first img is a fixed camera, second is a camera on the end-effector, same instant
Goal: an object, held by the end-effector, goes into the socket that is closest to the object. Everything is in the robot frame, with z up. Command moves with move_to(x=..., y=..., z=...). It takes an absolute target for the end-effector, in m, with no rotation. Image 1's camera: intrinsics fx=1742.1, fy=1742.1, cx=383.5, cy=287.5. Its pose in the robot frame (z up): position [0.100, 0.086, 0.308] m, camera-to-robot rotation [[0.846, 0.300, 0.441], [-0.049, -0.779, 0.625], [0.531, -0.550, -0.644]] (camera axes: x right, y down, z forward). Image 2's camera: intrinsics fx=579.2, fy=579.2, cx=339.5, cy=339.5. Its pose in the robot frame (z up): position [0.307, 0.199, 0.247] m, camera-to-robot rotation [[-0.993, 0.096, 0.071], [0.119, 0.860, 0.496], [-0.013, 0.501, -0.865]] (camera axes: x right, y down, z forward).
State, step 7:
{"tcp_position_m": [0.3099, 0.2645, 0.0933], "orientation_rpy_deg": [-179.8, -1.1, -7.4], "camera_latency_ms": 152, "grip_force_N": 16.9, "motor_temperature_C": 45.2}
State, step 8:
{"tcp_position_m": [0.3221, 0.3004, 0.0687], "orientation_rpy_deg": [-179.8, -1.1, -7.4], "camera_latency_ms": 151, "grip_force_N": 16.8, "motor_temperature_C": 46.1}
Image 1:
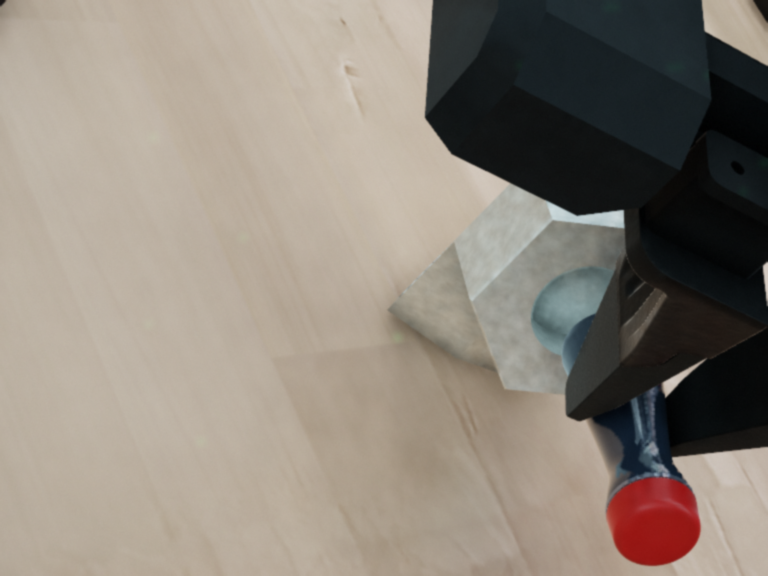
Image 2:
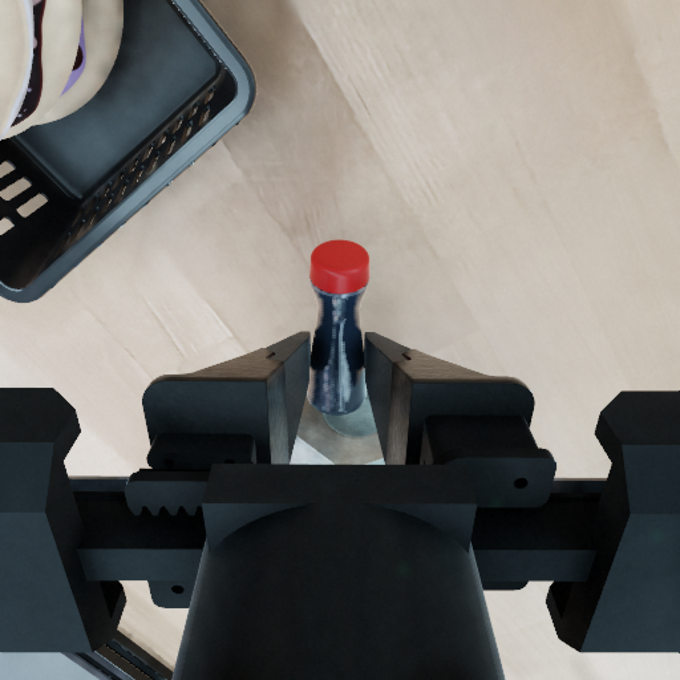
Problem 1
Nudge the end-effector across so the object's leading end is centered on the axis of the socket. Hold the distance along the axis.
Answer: move_to(x=0.3149, y=0.3021, z=0.0712)

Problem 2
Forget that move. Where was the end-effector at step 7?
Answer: [0.3099, 0.2645, 0.0933]

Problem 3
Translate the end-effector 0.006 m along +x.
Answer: move_to(x=0.3281, y=0.3004, z=0.0687)
